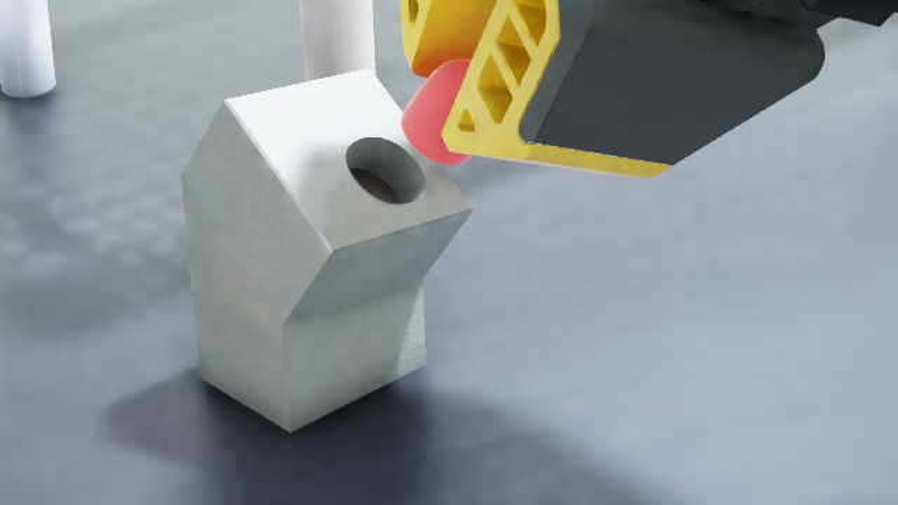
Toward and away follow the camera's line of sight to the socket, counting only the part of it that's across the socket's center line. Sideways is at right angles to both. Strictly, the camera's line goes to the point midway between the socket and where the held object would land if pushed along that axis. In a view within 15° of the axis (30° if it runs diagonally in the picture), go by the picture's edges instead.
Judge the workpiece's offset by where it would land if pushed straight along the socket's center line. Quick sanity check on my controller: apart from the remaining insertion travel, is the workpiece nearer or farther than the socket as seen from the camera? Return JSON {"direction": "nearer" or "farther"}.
{"direction": "farther"}

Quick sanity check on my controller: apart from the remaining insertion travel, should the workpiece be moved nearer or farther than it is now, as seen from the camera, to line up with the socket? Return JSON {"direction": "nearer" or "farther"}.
{"direction": "nearer"}

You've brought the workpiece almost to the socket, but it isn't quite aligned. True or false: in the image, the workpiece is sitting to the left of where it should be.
False

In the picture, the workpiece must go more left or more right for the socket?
More left
